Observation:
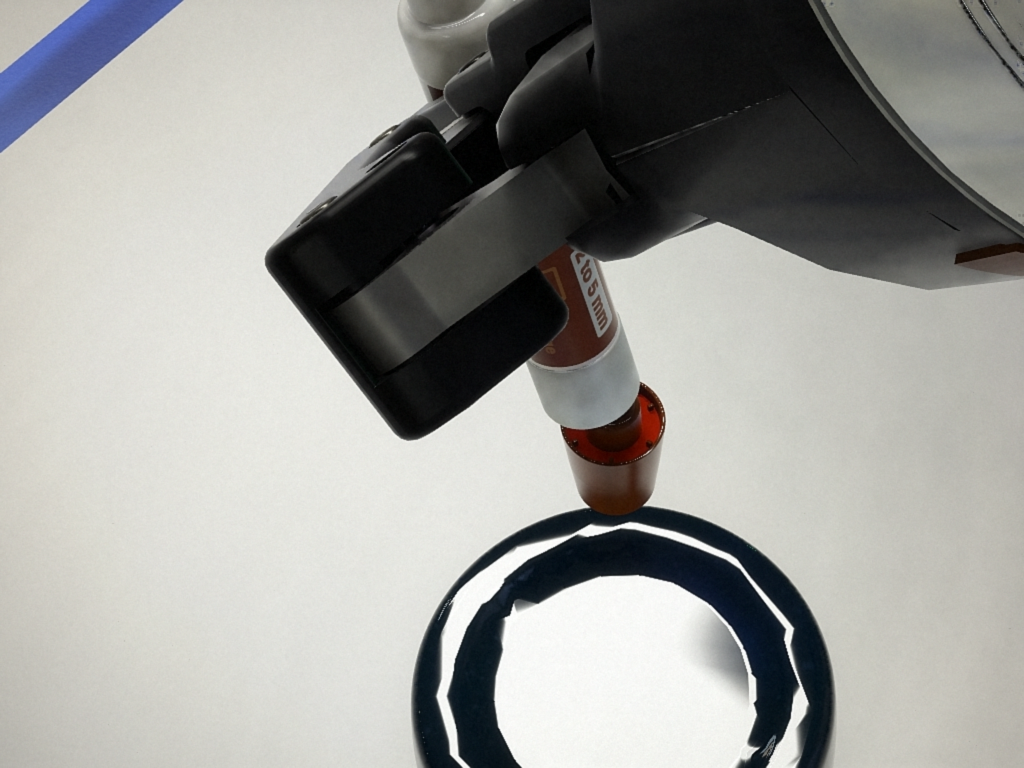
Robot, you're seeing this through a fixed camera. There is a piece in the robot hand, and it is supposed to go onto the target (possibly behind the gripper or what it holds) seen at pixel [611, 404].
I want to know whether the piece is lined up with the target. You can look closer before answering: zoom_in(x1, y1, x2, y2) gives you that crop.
zoom_in(430, 220, 690, 480)
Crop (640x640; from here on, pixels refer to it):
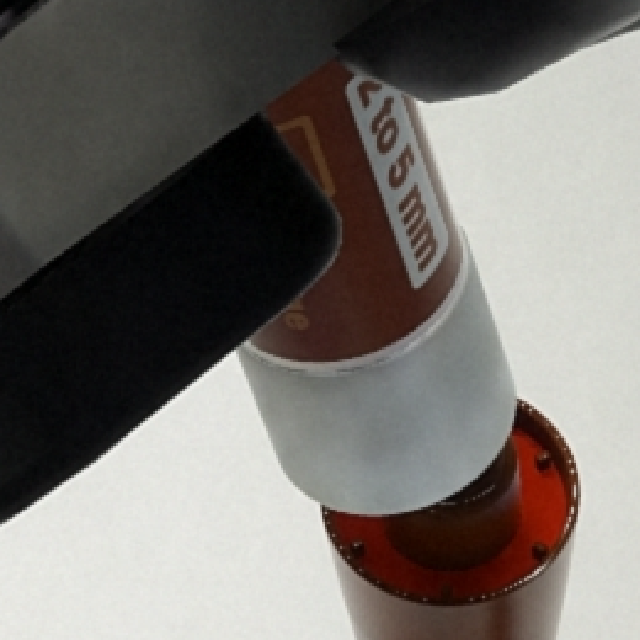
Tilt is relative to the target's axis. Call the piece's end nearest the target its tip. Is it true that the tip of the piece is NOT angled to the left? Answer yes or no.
yes
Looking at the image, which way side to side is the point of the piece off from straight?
Right
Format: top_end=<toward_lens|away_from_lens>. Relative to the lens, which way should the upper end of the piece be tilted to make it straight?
top_end=toward_lens
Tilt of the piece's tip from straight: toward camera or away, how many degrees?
Toward, 9°
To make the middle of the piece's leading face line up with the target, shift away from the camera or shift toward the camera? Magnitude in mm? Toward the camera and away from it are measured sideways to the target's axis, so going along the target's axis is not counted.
away, 0.5 mm
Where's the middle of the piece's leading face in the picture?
(395, 419)
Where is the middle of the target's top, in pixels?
(447, 453)
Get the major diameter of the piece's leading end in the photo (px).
250 px
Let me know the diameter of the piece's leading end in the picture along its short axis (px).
186 px
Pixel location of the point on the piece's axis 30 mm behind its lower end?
(295, 140)
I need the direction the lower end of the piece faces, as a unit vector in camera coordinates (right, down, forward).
[0.25, 0.63, 0.74]
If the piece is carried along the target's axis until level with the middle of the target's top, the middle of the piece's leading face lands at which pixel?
(398, 462)
